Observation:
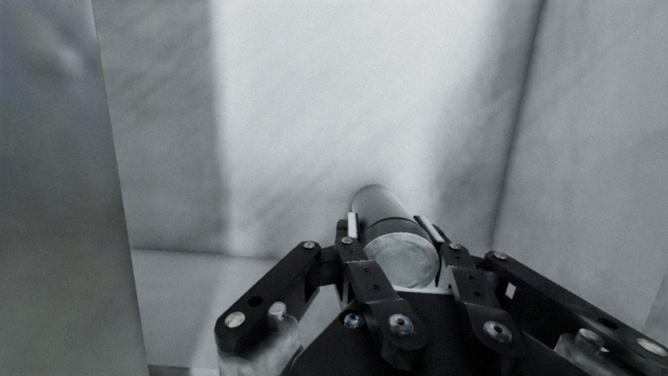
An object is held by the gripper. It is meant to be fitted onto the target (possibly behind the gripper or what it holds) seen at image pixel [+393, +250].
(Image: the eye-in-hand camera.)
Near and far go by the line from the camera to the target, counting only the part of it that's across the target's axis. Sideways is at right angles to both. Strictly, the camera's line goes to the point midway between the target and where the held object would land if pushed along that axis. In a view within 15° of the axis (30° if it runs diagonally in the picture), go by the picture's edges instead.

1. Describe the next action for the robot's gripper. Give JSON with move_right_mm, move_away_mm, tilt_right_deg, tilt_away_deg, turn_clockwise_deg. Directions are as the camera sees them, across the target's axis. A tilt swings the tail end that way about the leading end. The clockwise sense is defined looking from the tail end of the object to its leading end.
{"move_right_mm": 0.1, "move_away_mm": 2.3, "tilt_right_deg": 6, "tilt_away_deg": -9, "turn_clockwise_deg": 0}

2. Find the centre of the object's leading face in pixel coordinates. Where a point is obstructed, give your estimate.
(393, 250)

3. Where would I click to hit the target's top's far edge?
(405, 279)

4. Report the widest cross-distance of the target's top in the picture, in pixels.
71 px

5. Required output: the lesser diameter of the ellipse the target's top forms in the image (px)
64 px

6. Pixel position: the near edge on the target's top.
(380, 219)

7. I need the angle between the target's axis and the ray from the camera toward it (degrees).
29°

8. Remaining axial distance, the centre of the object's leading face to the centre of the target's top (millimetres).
4.8 mm

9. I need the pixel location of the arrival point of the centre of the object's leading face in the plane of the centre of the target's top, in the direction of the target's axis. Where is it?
(391, 246)

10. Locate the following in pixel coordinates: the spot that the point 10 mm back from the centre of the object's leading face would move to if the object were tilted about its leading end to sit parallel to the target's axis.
(397, 260)

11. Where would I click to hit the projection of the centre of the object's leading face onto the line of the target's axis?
(395, 254)
